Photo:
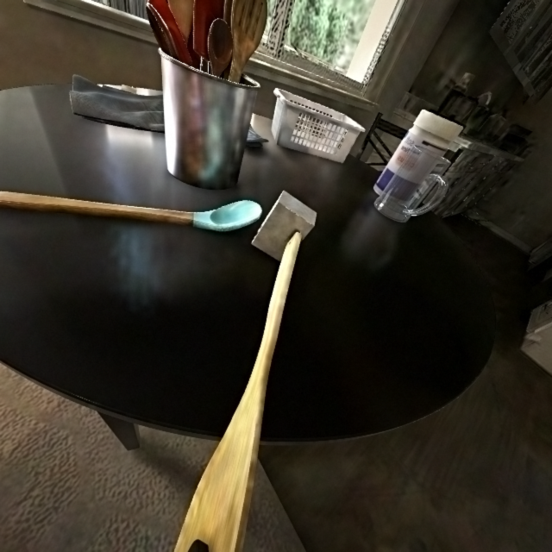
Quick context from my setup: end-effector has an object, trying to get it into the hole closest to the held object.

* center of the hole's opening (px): (292, 237)
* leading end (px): (294, 239)
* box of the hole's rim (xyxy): [283, 227, 301, 246]
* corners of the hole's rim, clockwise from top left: (295, 227), (301, 232), (290, 246), (283, 242)
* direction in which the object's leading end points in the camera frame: [0.20, -0.65, 0.73]
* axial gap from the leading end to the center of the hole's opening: 2 mm
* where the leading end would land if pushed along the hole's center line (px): (294, 239)
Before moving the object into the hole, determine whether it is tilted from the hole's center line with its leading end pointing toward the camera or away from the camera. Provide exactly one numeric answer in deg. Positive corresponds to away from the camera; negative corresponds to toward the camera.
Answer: 0
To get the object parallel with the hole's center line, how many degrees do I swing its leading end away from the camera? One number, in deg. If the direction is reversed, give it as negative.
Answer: 0
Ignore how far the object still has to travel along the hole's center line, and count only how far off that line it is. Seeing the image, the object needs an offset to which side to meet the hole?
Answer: The left
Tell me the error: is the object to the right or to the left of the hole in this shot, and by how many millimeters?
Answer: To the right, 3 millimeters
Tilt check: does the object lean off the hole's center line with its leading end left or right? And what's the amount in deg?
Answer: 1° left
